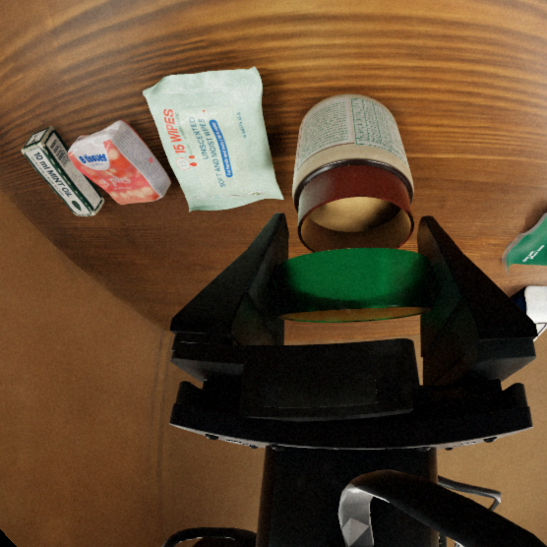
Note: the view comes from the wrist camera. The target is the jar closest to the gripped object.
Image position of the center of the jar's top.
[356, 233]
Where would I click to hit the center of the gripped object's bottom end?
[353, 270]
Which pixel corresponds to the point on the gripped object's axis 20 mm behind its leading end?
[355, 315]
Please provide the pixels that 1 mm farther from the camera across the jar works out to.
1.1
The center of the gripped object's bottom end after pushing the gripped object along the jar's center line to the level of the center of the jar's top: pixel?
[350, 223]
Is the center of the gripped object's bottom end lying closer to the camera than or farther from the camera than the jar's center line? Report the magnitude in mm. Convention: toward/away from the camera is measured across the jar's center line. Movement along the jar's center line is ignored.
closer, 9 mm
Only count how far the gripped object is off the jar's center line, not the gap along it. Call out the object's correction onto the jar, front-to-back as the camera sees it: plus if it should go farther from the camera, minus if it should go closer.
+9 mm
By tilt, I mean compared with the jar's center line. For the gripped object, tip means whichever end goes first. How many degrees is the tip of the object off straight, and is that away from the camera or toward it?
14°, toward the camera
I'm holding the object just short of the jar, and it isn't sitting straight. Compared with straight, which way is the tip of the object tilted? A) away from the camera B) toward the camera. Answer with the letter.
B
